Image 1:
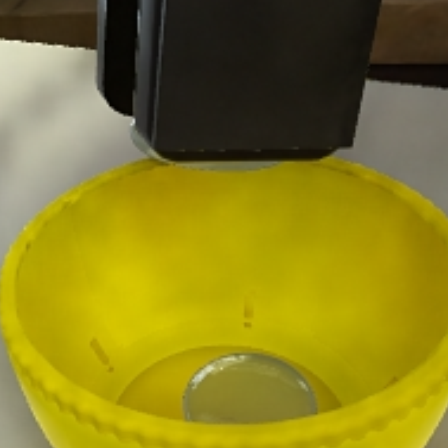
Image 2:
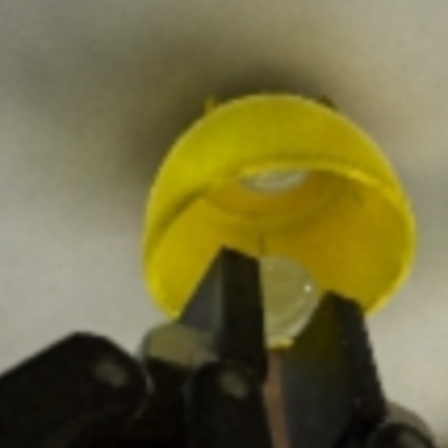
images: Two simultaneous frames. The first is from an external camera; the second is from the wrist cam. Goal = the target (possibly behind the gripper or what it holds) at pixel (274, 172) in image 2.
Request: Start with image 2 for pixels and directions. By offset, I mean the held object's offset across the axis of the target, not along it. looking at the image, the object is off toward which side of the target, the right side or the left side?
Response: the left side
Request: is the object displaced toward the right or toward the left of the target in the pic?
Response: toward the left
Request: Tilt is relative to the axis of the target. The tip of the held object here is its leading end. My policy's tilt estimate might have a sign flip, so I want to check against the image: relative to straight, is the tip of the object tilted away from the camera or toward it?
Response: The tip is tilted away from the camera.
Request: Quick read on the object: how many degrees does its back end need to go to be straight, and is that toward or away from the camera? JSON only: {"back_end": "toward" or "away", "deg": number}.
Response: {"back_end": "away", "deg": 14.7}
